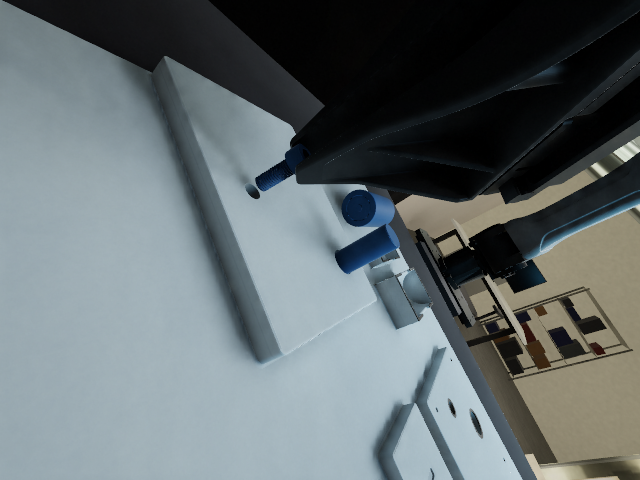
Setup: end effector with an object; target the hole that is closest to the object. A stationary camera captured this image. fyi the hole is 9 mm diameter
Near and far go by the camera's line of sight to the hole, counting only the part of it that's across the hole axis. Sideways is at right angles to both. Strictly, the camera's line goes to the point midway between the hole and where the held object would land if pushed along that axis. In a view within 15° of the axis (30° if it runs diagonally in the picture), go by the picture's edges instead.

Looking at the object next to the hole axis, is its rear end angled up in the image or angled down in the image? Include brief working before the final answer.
Leading end at (260, 184)
20 mm back along its center line: (293, 164)
If it were straight, that would be at (289, 159)
The difference has a component of 5.7 px down in the image
At about 2.29 px/mm, that's 5.7 / 2.29 = 2.5 mm
Its rear end leans asin(2.5 / 20) = 7° that way, so its leading end points up in the image
Final answer: down
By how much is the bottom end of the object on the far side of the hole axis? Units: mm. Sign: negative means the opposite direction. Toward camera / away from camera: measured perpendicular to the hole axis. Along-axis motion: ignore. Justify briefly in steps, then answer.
Leading end at (260, 184), hole at (252, 191)
Gap along the axis ≈ 5.5 mm
Pushed straight in, it lands at (252, 190)
Its miss has a component of 0.3 px farther from the camera
Scale that way ≈ 1.07 px/mm
Offset = 0.3 / 1.07 = 0.3 mm
Final answer: +0.3
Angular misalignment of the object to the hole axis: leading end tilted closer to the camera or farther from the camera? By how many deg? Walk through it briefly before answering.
Leading end at (260, 184)
20 mm back along its center line: (293, 164)
If it were straight, that would be at (289, 159)
The difference has a component of 0.0 px closer to the camera
At about 0.85 px/mm, that's 0.0 / 0.85 = 0.0 mm
Its rear end leans asin(0.0 / 20) = 0° that way
Final answer: 0 deg
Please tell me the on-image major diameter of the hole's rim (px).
19
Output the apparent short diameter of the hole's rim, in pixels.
10
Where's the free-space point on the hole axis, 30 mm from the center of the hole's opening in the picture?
(297, 153)
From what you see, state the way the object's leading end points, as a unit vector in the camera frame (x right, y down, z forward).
[-0.83, 0.38, 0.41]
